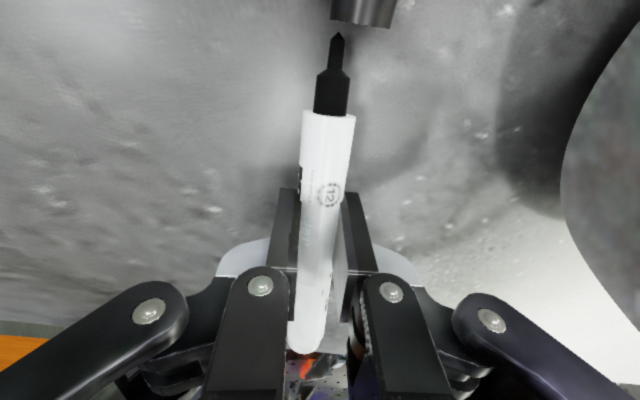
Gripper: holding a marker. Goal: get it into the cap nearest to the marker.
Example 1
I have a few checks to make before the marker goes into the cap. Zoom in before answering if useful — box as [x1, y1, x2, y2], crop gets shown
[290, 0, 450, 160]
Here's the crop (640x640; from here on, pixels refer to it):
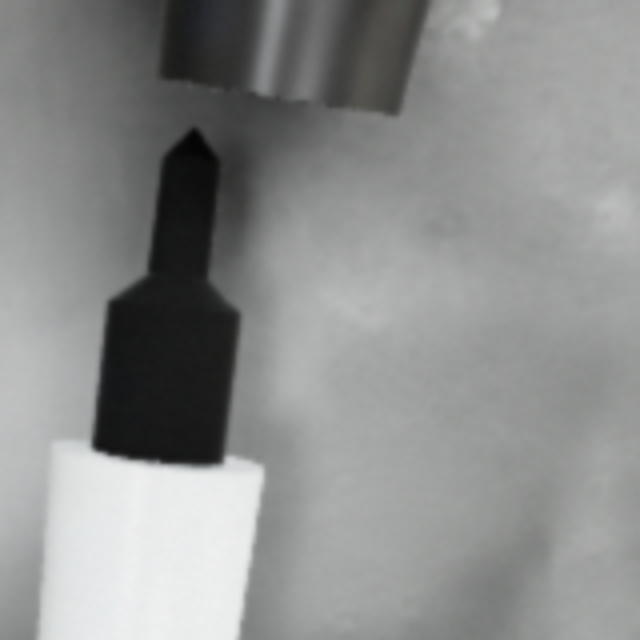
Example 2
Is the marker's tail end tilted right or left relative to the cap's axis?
right
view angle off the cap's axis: 90°
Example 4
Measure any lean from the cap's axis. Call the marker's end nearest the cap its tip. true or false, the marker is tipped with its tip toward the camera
false
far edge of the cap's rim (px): [275, 98]
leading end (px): [195, 125]
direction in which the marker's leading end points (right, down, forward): [0.10, -0.91, -0.41]
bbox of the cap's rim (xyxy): [197, 85, 358, 110]
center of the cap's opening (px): [278, 98]
